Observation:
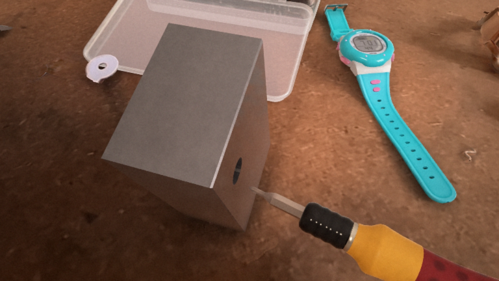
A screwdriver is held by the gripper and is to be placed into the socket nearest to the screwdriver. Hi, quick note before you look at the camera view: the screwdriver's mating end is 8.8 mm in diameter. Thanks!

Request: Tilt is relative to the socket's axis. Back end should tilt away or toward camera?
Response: away
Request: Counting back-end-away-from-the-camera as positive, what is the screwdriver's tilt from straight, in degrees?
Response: -3 degrees
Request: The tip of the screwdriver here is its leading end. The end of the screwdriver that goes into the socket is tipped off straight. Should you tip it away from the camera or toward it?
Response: toward
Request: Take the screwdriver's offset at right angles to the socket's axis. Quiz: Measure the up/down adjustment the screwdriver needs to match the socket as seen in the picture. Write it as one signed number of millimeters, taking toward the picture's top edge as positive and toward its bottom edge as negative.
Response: +4.4 mm
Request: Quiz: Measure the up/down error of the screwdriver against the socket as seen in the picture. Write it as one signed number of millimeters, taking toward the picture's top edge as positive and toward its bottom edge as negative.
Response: -4.4 mm
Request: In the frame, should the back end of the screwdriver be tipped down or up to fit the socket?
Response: up
